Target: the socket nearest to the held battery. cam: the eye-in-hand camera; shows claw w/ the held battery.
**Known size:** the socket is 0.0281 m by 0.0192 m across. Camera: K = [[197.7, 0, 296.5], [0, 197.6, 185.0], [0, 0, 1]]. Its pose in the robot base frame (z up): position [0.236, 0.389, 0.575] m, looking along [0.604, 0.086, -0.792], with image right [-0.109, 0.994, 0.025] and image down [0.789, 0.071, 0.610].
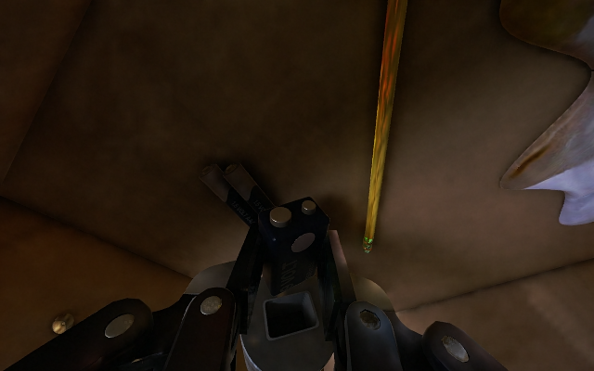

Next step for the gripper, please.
Turn the held battery 14.3° clockwise, as seen from its rear end. Move the held battery 5.7 mm right and 8.1 mm towards the camera. Then push it straight in.
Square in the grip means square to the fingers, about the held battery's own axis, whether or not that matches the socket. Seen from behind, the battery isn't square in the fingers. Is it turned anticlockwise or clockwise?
anticlockwise
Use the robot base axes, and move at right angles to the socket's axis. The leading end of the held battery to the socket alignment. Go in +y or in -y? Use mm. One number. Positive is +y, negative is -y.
4.1
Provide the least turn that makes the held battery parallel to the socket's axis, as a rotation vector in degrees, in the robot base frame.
[0, 0, -1]
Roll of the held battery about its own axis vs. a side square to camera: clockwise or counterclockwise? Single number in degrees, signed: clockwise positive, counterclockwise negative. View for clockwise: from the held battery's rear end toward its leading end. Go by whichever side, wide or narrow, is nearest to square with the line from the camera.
-34.0
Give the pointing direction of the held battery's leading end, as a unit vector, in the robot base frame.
[1.00, 0.02, 0.00]
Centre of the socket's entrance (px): (290, 313)
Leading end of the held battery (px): (287, 272)
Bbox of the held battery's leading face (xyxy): [259, 251, 316, 299]
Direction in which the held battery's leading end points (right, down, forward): [-0.09, 0.79, 0.60]
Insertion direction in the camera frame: [-0.11, 0.79, 0.60]
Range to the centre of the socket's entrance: 14.1 cm
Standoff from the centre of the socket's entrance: 29.6 mm
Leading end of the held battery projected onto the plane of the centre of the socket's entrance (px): (284, 297)
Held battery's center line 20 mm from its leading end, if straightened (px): (291, 251)
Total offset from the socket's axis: 9.9 mm
